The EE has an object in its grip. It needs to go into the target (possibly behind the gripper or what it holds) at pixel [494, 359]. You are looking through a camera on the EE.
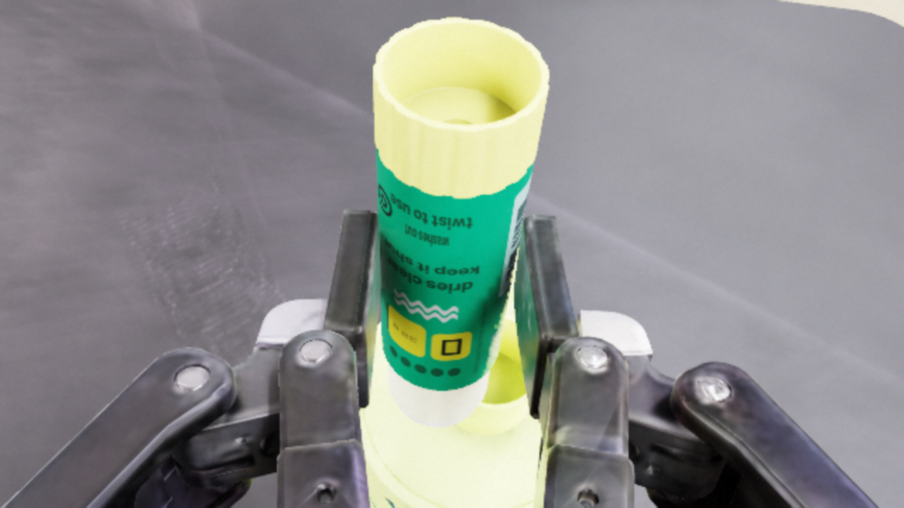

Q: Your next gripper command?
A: Swing the object's tail end 10° toward the viewer, pivoting on its bottom. Shift the object 15 mm to the right and 16 mm away from the viewer. Then push it straight in.
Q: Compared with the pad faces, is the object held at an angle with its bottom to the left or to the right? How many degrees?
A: left, 1°
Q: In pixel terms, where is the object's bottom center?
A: x=437, y=387
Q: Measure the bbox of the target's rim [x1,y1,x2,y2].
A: [447, 316, 540, 404]
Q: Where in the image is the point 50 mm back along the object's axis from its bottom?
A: x=445, y=279
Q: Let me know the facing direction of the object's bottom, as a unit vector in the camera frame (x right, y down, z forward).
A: [-0.05, 0.62, 0.78]
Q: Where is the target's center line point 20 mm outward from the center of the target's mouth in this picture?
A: x=500, y=333
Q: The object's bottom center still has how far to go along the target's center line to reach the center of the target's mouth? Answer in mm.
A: 11 mm
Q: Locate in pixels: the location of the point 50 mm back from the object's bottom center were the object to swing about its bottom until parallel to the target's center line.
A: x=443, y=314
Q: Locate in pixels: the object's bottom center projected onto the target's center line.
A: x=497, y=345
